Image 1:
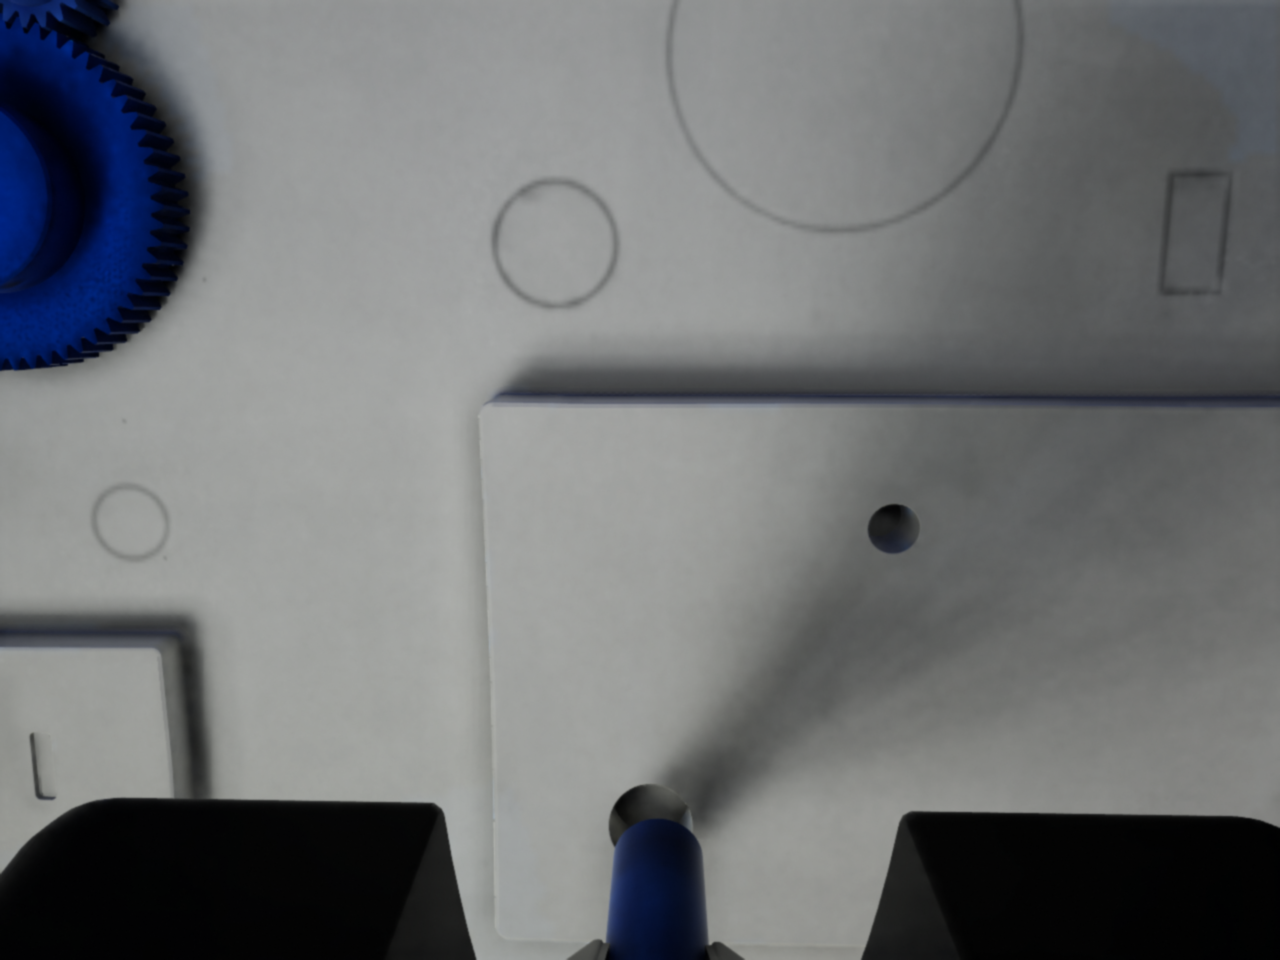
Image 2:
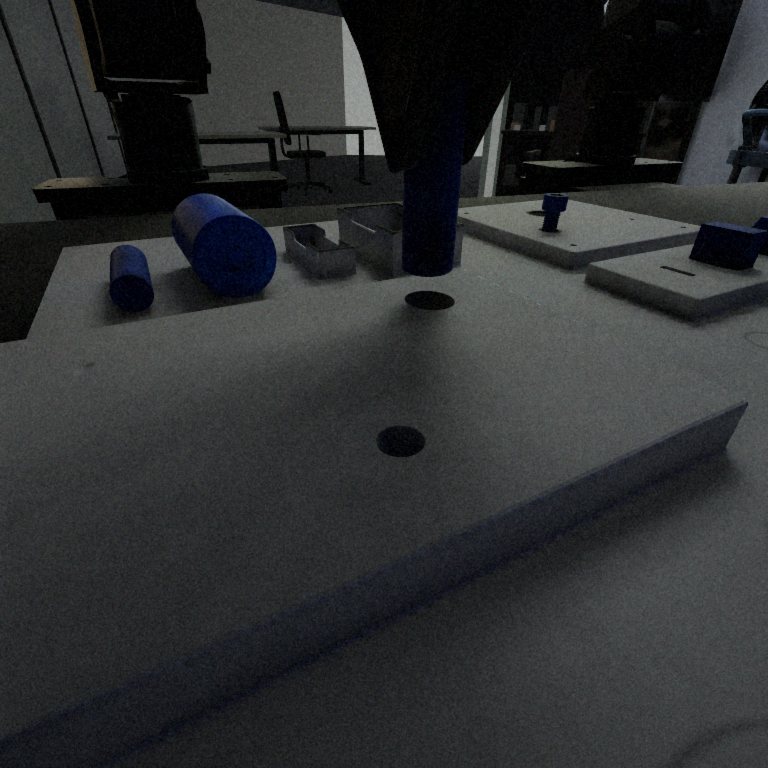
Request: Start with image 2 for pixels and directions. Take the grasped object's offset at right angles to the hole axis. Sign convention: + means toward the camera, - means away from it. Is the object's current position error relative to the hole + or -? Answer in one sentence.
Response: The error is +.
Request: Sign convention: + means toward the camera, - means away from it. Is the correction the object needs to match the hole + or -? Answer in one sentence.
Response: The correction is -.
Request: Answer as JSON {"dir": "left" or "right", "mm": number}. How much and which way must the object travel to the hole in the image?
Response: {"dir": "right", "mm": 1.6}
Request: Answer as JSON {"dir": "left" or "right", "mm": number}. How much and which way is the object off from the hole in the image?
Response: {"dir": "left", "mm": 1.6}
